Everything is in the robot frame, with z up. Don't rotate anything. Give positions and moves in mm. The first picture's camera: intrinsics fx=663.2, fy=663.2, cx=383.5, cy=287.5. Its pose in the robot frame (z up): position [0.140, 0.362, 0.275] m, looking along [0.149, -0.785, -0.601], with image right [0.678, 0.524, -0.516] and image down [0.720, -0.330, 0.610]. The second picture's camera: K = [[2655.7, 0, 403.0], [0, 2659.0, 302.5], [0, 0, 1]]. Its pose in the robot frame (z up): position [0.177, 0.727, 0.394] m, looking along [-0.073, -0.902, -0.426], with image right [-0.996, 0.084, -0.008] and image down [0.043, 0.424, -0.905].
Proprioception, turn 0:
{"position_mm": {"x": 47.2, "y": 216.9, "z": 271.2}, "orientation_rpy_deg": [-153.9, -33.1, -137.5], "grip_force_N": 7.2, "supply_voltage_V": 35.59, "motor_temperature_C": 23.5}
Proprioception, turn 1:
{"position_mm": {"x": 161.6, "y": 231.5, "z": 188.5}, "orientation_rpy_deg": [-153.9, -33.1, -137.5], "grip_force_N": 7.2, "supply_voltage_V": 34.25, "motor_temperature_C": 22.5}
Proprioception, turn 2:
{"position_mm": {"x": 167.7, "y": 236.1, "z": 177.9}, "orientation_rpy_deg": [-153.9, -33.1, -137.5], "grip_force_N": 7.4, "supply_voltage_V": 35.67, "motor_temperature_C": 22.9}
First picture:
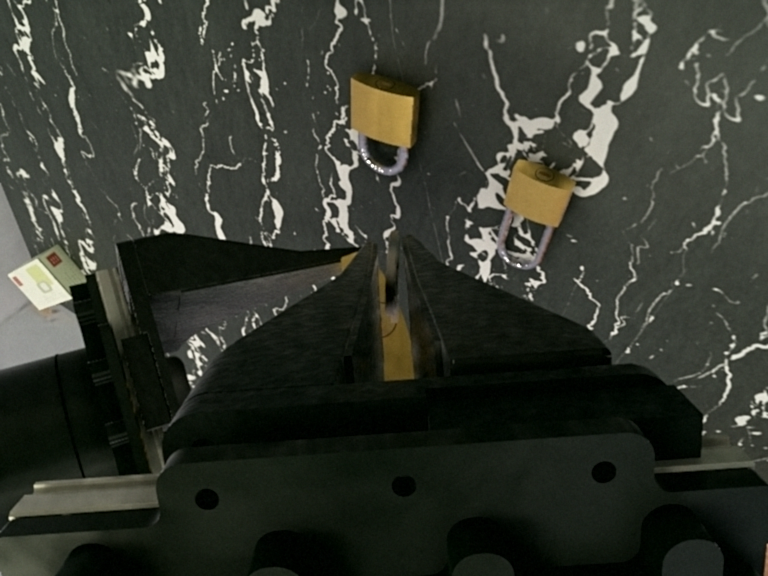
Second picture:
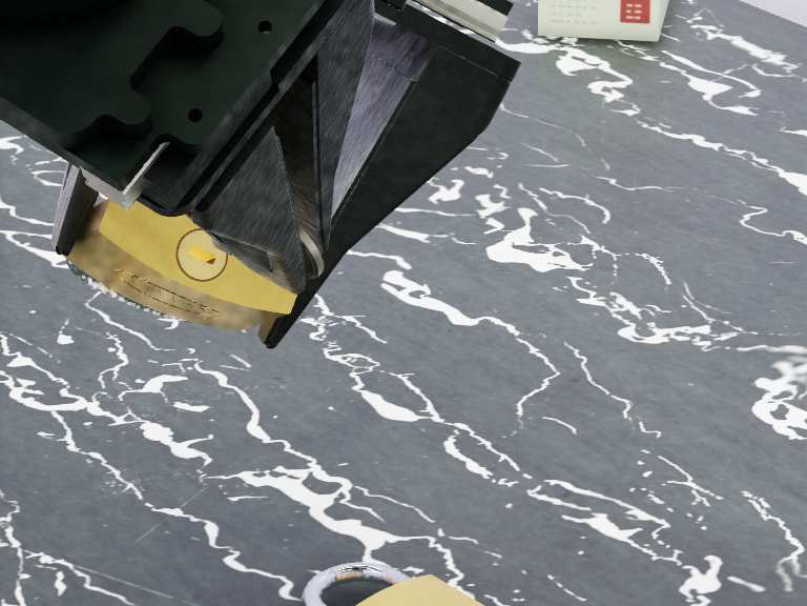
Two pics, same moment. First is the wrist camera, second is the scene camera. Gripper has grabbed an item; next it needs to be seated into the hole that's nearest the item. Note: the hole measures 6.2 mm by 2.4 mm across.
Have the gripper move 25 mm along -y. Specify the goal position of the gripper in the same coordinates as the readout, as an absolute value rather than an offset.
{"x": 167.7, "y": 211.1, "z": 177.9}
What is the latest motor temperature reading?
22.9 C
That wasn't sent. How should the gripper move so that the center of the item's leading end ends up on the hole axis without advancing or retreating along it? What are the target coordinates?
{"x": 161.7, "y": 234.0, "z": 177.9}
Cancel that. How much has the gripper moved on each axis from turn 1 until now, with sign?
{"x": 6.1, "y": 4.6, "z": -10.6}
